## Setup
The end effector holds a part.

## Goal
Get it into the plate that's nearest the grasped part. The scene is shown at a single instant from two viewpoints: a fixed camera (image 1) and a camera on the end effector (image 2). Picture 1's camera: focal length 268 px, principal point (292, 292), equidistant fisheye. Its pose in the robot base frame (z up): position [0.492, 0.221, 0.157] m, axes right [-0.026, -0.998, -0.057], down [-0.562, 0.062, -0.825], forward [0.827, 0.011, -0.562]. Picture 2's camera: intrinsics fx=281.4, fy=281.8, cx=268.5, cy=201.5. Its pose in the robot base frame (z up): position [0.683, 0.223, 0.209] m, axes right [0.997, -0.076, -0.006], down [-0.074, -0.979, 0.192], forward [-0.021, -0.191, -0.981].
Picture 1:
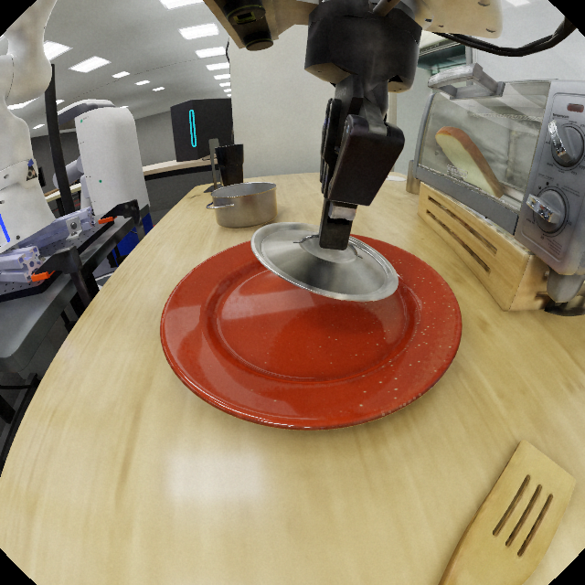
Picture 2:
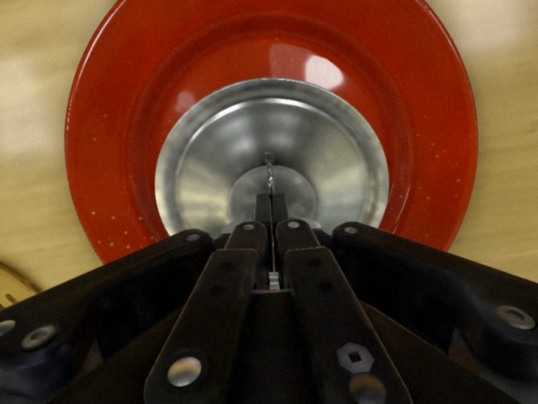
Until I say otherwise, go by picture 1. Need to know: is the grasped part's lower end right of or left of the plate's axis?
right
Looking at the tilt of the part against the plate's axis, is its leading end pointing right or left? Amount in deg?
left, 16°
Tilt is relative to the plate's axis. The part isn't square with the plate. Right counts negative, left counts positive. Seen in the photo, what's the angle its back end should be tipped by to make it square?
16°
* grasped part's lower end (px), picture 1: (325, 258)
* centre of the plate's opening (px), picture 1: (309, 285)
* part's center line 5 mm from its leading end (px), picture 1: (327, 253)
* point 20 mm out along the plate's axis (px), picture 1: (309, 264)
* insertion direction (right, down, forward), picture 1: [0.06, 0.82, 0.56]
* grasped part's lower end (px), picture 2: (271, 198)
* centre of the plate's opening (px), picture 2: (271, 170)
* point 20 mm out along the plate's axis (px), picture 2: (271, 173)
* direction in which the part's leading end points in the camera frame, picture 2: [-0.01, -0.46, 0.89]
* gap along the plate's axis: 25 mm
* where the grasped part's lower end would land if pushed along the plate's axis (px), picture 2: (271, 191)
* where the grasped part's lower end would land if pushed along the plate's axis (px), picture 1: (325, 285)
